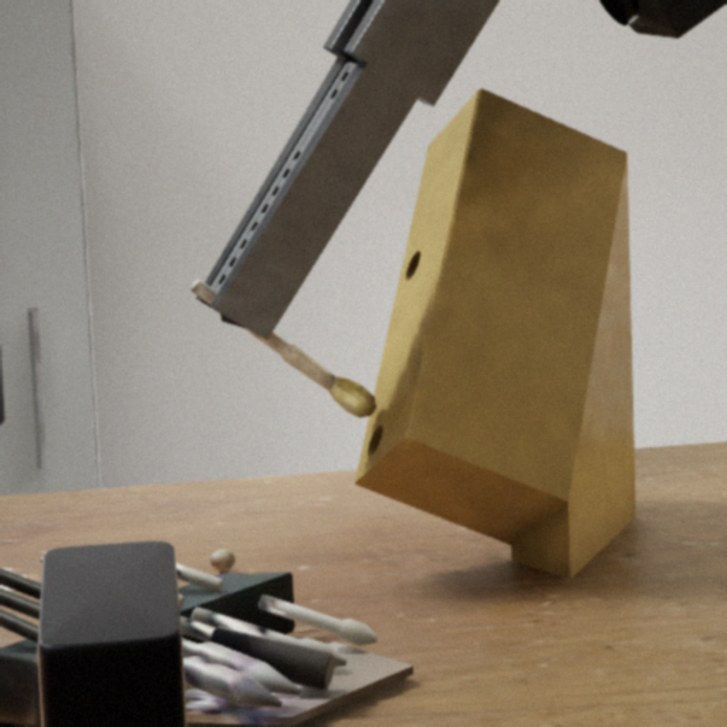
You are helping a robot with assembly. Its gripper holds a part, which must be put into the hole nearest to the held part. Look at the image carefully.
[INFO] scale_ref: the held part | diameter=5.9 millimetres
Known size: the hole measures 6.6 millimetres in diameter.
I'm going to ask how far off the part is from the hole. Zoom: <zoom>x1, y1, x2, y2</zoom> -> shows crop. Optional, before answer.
<zoom>240, 330, 430, 520</zoom>
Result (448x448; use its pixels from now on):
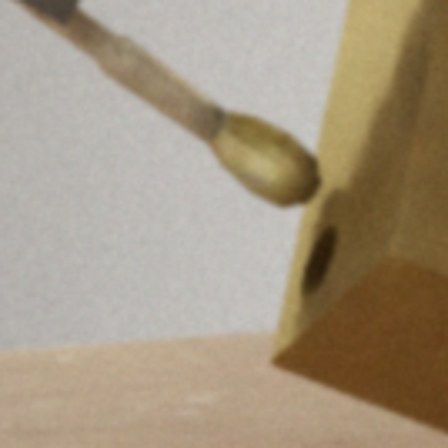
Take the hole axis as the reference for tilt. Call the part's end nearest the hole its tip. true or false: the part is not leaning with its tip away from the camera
false
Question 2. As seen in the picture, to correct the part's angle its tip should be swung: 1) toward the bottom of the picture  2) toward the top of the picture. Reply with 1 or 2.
2
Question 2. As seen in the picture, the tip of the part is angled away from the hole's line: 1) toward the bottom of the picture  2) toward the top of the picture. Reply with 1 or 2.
1
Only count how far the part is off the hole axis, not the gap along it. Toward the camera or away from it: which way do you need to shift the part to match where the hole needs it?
Toward
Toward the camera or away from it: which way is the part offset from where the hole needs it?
Away
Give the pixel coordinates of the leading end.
(312, 193)
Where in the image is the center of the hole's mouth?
(318, 261)
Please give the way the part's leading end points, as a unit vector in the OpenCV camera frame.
[0.76, 0.55, 0.35]
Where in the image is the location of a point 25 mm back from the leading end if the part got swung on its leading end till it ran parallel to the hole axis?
(45, 86)
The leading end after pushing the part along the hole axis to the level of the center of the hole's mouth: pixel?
(327, 199)
